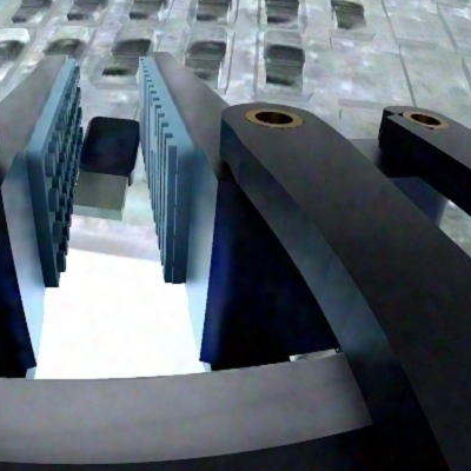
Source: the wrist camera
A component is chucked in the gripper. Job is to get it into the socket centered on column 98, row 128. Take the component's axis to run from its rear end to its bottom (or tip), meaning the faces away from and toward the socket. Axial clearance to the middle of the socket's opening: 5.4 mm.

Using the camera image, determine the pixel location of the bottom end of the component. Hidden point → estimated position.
(108, 174)
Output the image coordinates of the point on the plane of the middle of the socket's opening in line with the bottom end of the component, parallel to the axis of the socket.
(112, 186)
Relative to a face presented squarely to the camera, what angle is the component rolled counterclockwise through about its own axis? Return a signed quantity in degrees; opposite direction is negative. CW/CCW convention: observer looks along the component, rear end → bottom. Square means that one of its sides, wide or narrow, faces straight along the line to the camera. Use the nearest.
-14
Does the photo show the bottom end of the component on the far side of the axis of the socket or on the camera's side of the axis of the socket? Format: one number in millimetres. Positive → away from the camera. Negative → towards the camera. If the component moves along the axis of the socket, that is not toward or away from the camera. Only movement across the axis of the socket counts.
-23
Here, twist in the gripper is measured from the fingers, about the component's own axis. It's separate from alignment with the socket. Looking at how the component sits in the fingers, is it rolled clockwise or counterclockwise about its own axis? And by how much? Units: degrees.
11° clockwise
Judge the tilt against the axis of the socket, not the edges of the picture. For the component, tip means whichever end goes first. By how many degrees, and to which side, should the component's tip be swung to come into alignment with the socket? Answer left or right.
9 degrees, right
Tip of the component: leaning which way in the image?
Left
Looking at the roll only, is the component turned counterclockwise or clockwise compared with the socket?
counterclockwise
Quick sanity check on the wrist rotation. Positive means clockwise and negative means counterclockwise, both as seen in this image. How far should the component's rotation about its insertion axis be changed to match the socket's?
5°
